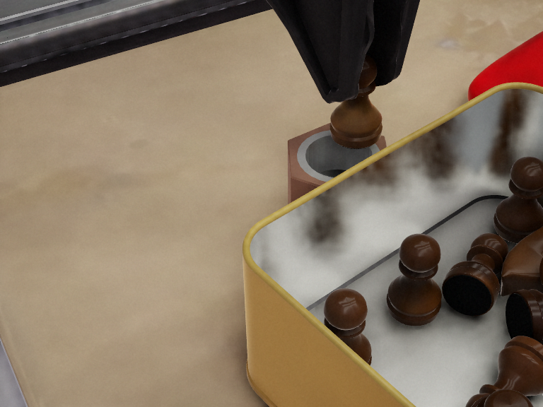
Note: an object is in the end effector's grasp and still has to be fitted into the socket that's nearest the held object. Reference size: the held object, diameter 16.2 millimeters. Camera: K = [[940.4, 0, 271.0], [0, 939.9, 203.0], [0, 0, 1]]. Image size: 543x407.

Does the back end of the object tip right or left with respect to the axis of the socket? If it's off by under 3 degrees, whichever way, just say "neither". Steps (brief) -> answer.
Leading end at [355, 135]
10 mm back along its center line: [356, 108]
If it were straight, that would be at [357, 109]
The difference has a component of 1.0 px left
At about 3.3 px/mm, that's 1.0 / 3.3 = 0.3 mm
Its back end leans asin(0.3 / 10) = 2° that way, so its leading end points right
=> neither
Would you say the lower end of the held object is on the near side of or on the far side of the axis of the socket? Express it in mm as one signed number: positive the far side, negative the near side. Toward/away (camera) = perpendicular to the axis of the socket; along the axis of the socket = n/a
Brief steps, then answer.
Leading end at [355, 135], socket at [339, 155]
Gap along the axis ≈ 3.8 mm
Pushed straight in, it lands at [355, 144]
Its miss has a component of 11.5 px to the far side
Scale that way ≈ 2.04 px/mm
Offset = 11.5 / 2.04 = 5.6 mm
=> 5.6
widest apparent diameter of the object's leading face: 51 px
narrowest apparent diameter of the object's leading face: 30 px
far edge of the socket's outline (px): [340, 134]
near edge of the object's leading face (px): [355, 150]
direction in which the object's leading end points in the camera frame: [0.04, 0.77, 0.64]
